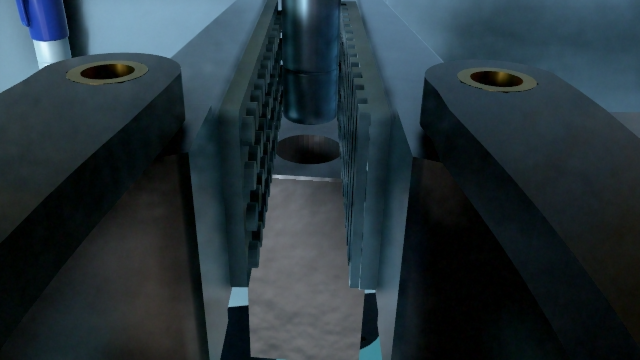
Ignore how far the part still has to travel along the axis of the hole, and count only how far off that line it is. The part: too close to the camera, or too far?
Too far
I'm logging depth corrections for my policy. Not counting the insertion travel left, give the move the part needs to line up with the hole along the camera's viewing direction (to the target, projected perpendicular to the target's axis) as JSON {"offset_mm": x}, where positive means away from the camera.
{"offset_mm": -3.2}
